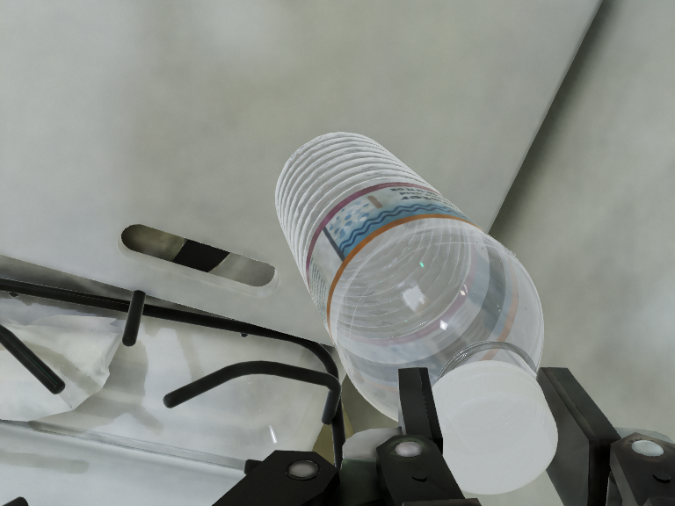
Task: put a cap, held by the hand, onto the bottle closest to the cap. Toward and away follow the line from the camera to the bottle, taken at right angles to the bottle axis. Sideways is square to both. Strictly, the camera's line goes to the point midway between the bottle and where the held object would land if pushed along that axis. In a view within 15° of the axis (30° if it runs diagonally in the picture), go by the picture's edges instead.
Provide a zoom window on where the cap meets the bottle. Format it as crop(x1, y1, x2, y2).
crop(280, 186, 600, 506)
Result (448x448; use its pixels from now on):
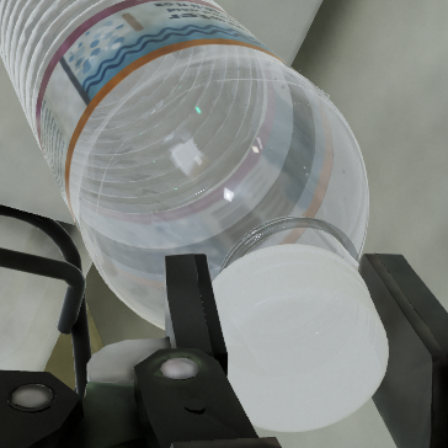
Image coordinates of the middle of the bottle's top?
(291, 288)
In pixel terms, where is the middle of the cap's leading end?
(283, 317)
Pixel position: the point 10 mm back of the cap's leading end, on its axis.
(297, 356)
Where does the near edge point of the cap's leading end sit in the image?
(240, 257)
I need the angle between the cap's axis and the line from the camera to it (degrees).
39 degrees
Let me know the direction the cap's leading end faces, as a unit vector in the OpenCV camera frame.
[-0.02, -0.41, 0.91]
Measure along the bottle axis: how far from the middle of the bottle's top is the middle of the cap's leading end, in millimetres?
15 mm
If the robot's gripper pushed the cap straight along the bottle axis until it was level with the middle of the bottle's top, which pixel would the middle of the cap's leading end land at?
(248, 267)
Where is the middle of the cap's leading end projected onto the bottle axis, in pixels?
(329, 337)
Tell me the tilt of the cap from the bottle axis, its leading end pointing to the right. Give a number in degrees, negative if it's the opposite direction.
11
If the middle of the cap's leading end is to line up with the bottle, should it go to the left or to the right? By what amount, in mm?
Right, 4 mm
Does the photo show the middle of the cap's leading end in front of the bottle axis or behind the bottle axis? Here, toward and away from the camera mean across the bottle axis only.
In front
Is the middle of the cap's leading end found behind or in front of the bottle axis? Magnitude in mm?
In front, 9 mm
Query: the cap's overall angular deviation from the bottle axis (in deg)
12 degrees
